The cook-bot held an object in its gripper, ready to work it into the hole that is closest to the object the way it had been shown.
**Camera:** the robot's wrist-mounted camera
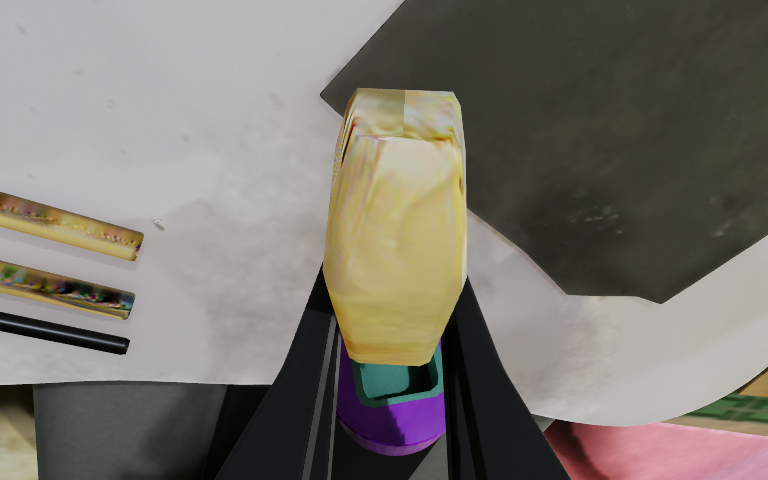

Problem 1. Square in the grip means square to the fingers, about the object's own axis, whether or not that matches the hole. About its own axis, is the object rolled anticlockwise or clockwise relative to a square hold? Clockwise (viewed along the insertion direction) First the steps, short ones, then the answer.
Across its leading end, its midline runs from (348, 328) to (433, 332)
Square in the fingers, that would run from (348, 329) to (433, 330)
So it's rolled about 2° clockwise
Answer: Clockwise
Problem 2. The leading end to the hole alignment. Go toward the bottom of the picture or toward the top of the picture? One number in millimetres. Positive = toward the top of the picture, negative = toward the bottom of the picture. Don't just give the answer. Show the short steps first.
Leading end at (390, 330), hole at (397, 364)
Gap along the axis ≈ 31.9 mm
Pushed straight in, it lands at (389, 354)
Its miss has a component of 9.4 px toward the top of the picture
Scale that way ≈ 2.67 px/mm
Offset = 9.4 / 2.67 = 3.5 mm
Answer: -3.5
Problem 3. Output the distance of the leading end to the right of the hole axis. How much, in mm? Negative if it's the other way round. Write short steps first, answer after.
Leading end at (390, 330), hole at (397, 364)
Gap along the axis ≈ 31.9 mm
Pushed straight in, it lands at (389, 354)
Its miss has a component of 8.3 px to the left
Scale that way ≈ 2.68 px/mm
Offset = 8.3 / 2.68 = 3.1 mm
Answer: -3.1
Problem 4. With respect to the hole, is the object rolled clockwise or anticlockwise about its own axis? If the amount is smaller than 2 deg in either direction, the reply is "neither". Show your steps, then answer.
Across its leading end, its midline runs from (348, 328) to (433, 332)
Matched to the hole, that would run from (349, 337) to (432, 323)
So it's rolled about 13° clockwise
Answer: Clockwise
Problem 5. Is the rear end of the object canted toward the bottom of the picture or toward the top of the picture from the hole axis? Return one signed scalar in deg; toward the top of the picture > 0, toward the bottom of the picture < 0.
-3
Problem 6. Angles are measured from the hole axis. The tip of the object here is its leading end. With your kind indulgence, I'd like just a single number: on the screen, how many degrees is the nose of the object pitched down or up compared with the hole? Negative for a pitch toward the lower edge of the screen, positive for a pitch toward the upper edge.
+3°
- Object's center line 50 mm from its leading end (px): (393, 278)
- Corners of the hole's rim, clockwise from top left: (356, 340), (428, 328), (441, 388), (365, 402)
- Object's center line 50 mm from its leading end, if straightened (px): (394, 268)
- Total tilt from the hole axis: 3 deg
